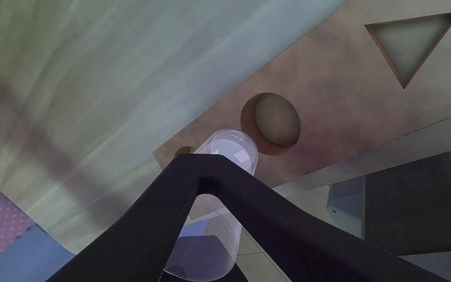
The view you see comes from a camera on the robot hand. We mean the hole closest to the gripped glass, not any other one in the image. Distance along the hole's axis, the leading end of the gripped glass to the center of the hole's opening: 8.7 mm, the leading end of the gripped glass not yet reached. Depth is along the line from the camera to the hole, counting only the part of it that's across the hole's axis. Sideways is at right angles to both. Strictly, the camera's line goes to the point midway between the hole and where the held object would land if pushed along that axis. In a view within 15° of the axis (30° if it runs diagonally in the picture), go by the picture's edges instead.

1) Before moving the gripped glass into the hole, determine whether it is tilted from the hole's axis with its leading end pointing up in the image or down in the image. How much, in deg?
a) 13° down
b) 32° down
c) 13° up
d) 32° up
c

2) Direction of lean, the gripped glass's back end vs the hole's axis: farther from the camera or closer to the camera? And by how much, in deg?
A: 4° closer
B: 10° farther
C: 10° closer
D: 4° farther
C

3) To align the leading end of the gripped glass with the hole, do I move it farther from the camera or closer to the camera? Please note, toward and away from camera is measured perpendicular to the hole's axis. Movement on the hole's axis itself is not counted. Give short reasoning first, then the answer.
Leading end at (232, 151), hole at (268, 125)
Gap along the axis ≈ 8.7 mm
Pushed straight in, it lands at (242, 145)
Its miss has a component of 32.7 px farther from the camera
Scale that way ≈ 1.86 px/mm
Offset = 32.7 / 1.86 = 17.6 mm
Answer: Closer
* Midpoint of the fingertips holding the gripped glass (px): (198, 202)
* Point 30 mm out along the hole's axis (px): (231, 147)
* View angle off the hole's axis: 30°
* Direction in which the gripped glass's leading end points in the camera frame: [0.29, -0.41, 0.86]
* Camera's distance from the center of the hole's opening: 12.2 cm
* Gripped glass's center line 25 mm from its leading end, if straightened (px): (197, 173)
